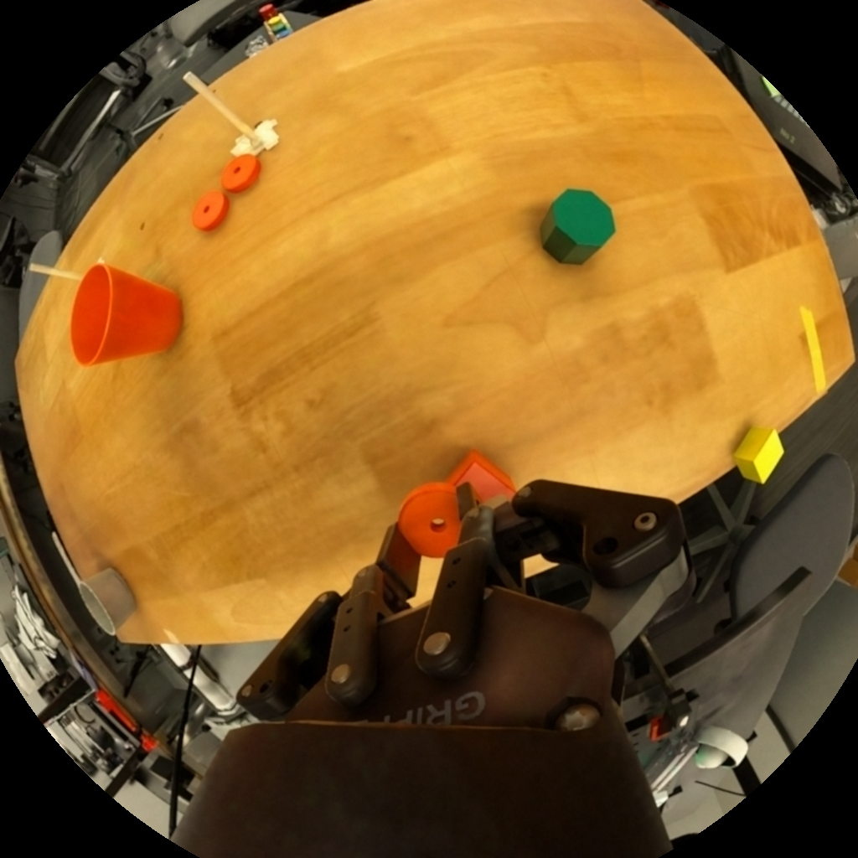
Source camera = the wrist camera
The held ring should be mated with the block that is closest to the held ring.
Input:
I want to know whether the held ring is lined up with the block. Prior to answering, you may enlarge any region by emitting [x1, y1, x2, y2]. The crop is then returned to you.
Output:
[330, 370, 550, 590]
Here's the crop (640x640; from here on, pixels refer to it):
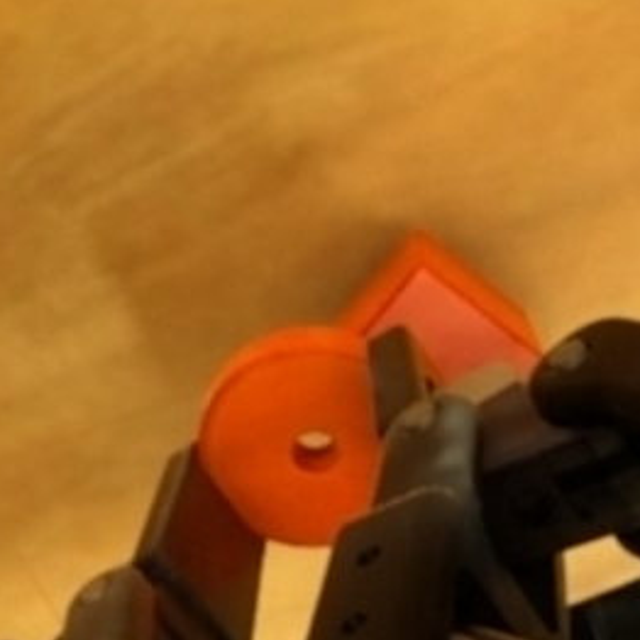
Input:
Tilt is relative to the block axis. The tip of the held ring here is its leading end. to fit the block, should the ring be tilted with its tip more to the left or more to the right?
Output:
right
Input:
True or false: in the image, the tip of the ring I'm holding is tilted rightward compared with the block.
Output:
False
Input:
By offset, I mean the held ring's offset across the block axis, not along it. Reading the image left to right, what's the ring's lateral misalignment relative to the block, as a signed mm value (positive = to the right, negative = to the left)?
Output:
-23 mm
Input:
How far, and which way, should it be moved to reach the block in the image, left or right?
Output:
23 mm right
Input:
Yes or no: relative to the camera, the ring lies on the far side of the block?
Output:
Yes
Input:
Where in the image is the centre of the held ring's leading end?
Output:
(312, 427)
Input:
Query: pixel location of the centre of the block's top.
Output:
(439, 367)
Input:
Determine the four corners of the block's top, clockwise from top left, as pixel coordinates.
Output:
(421, 260), (550, 362), (456, 464), (328, 369)
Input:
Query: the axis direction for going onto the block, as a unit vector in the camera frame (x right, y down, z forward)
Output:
[0.10, -0.17, 0.98]
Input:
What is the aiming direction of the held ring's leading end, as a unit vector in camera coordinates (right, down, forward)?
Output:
[0.03, -0.18, 0.98]
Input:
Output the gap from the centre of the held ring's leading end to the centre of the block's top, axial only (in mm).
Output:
26
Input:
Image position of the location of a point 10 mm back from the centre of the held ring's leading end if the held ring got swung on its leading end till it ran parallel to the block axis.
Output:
(307, 453)
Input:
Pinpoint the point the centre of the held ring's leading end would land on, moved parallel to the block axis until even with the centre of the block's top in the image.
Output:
(323, 371)
